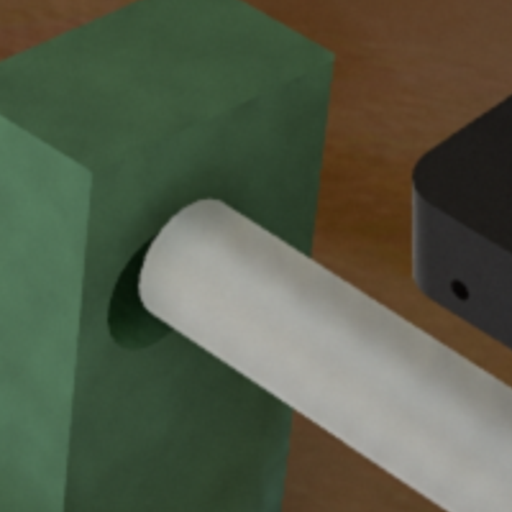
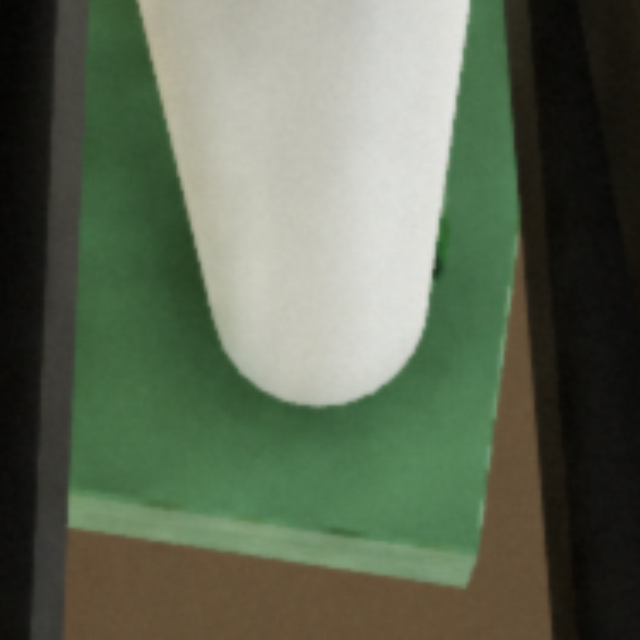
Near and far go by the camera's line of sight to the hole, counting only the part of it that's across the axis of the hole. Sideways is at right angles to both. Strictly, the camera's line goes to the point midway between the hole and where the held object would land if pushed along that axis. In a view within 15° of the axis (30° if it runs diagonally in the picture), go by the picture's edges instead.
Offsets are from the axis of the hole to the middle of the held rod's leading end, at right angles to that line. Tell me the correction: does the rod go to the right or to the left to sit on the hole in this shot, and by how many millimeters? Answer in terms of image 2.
To the right, 1 millimeter
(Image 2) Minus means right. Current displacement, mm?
1 mm
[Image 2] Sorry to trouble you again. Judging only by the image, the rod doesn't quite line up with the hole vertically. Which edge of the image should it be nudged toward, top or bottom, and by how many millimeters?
Top, 7 mm
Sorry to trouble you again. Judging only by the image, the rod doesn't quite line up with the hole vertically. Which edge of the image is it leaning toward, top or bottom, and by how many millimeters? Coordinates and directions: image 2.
Bottom, 7 mm
